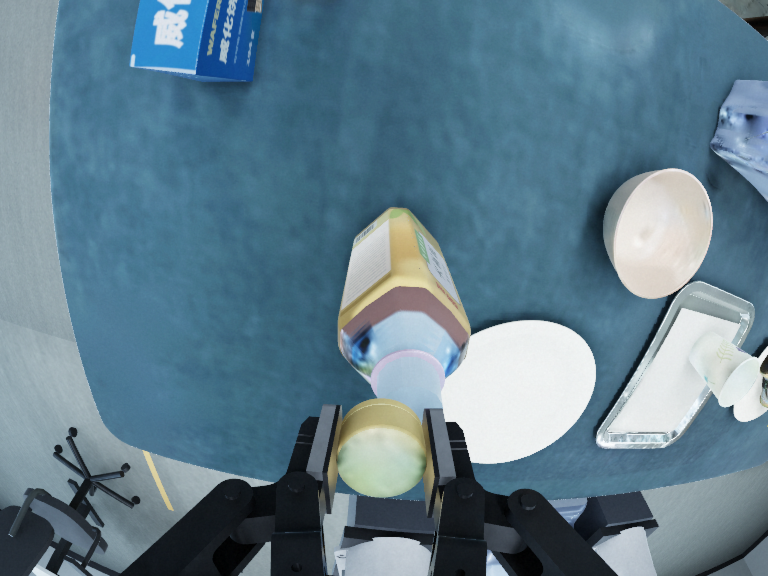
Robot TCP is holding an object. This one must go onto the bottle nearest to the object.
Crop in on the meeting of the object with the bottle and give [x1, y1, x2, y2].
[270, 366, 480, 576]
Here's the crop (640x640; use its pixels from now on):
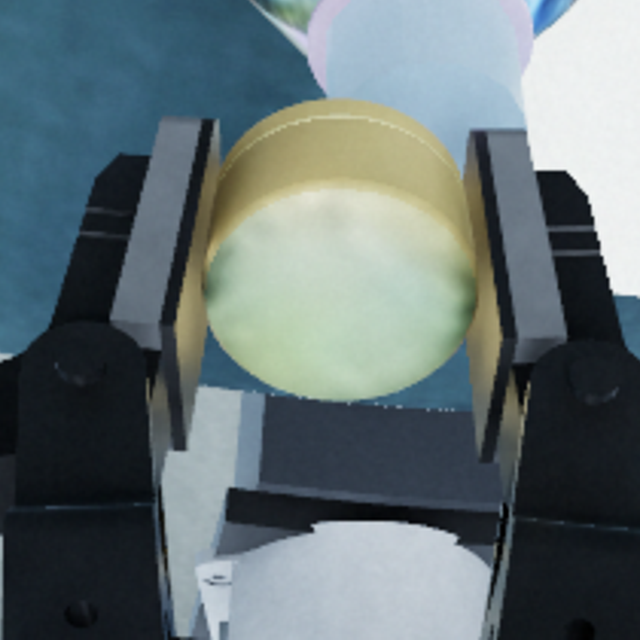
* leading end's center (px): x=339, y=207
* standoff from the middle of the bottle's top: 13.2 mm
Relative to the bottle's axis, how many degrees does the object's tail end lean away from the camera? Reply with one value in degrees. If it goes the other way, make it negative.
-15
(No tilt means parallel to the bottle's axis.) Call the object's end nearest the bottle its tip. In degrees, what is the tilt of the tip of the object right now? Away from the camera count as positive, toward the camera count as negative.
+15°
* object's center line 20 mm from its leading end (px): x=338, y=297
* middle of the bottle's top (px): x=428, y=137
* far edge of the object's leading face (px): x=344, y=306
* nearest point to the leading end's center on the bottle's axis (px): x=433, y=206
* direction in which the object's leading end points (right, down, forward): [0.00, -0.17, 0.99]
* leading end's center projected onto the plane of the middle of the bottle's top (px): x=340, y=137
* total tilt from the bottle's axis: 15°
